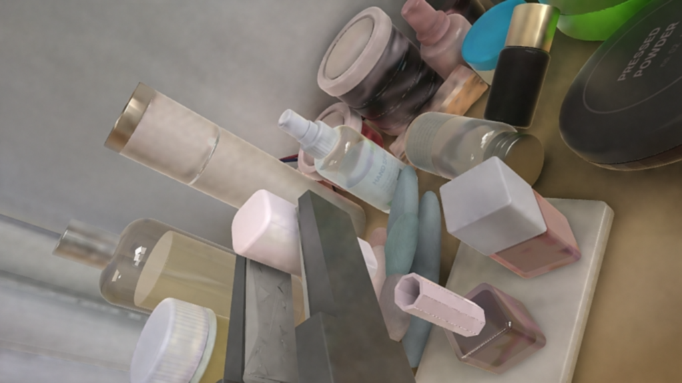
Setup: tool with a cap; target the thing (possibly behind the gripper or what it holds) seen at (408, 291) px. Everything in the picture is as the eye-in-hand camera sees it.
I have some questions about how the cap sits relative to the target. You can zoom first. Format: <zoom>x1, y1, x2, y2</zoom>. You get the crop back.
<zoom>170, 83, 470, 383</zoom>
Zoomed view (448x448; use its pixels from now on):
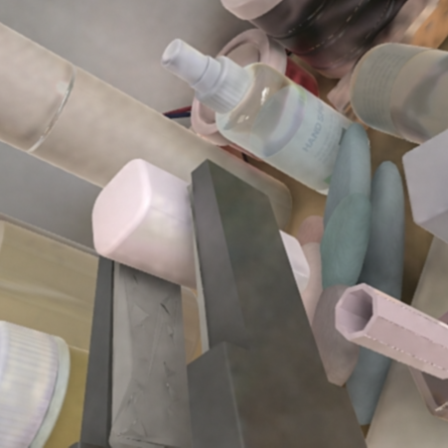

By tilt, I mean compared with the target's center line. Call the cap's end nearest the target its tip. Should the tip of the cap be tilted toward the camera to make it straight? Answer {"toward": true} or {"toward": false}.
{"toward": true}

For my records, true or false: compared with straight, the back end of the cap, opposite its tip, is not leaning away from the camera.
True

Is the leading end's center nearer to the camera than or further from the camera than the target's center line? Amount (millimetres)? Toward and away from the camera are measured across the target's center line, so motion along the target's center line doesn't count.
1 mm nearer
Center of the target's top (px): (355, 311)
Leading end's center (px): (279, 276)
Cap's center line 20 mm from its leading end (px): (213, 246)
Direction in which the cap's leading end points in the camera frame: [0.69, 0.41, 0.59]
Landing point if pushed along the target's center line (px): (357, 311)
